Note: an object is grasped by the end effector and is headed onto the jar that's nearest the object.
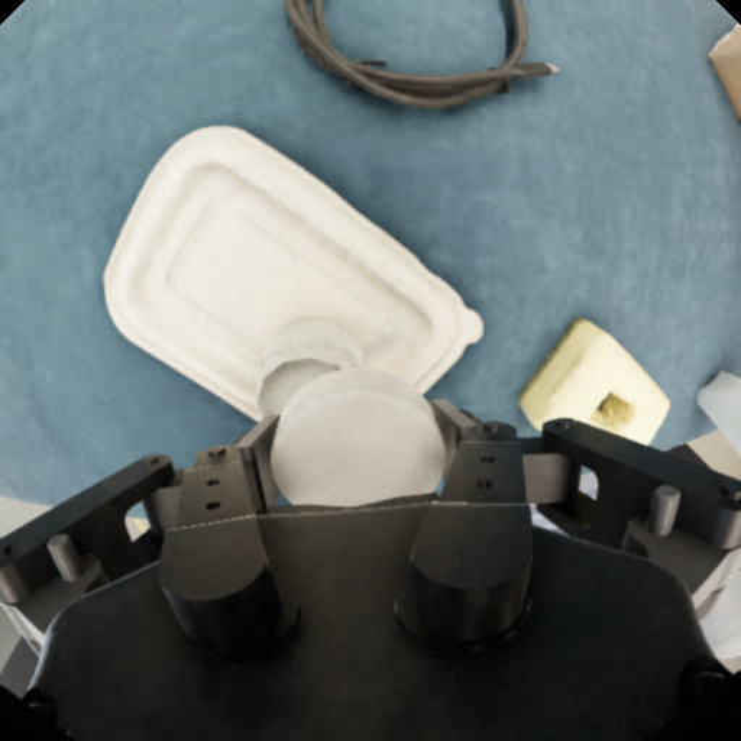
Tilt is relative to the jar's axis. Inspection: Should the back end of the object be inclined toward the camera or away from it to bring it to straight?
The back end should be inclined 2° away from the camera.
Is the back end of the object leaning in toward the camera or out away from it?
toward
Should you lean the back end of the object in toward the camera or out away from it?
away
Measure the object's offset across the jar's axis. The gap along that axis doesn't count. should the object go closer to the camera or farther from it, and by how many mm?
farther from the camera, 8.1 mm
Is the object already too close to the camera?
Yes
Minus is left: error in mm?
18.7 mm
